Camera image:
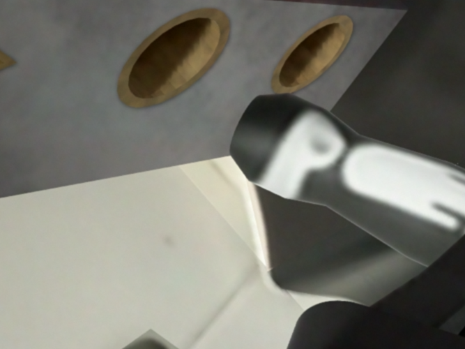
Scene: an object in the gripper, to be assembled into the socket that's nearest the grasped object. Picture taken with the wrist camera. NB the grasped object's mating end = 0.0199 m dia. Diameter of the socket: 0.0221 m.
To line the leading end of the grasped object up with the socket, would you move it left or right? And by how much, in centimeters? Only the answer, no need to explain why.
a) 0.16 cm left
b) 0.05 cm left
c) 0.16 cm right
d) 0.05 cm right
a

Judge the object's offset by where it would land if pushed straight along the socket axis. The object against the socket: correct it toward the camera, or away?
toward the camera

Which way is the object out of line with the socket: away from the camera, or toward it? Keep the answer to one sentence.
It is out of line away from the camera.

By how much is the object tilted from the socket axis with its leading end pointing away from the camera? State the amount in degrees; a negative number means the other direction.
-7

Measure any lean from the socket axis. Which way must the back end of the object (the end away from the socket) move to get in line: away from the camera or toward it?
Toward it

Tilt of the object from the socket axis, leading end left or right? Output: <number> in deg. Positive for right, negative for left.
-22

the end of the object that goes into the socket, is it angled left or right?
left
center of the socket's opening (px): (175, 58)
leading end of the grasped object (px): (246, 125)
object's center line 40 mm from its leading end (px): (421, 206)
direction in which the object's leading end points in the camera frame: [-0.91, -0.40, 0.11]
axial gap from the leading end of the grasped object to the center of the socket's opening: 1.84 cm
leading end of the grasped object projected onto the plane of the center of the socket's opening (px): (193, 66)
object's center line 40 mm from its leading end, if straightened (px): (374, 267)
